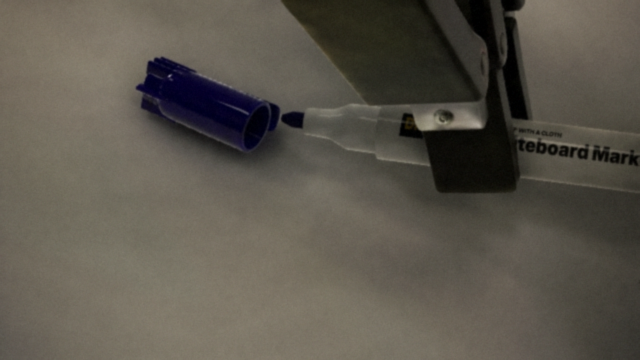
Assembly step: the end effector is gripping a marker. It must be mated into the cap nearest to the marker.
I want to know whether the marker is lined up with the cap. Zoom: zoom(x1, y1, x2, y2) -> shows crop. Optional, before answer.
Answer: zoom(220, 30, 380, 190)
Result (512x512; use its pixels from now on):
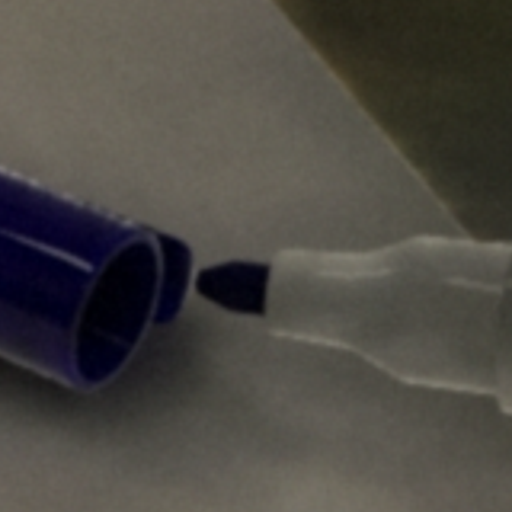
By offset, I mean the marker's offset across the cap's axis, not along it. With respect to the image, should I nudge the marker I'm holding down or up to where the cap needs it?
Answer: down
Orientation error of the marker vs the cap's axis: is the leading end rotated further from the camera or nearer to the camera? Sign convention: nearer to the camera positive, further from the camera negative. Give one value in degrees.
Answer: 7
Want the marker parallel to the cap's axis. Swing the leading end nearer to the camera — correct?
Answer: No
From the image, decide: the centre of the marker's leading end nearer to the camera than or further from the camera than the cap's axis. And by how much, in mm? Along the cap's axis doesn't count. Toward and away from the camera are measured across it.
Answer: Nearer, 6.1 mm
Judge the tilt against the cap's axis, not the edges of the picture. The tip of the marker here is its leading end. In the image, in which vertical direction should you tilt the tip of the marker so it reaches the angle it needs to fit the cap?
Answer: Up
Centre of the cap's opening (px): [116, 311]
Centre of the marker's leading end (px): [193, 280]
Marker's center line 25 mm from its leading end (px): [476, 316]
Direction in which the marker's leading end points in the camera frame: [-0.96, -0.13, 0.25]
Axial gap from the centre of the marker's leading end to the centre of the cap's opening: 8.4 mm
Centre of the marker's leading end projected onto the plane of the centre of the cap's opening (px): [112, 246]
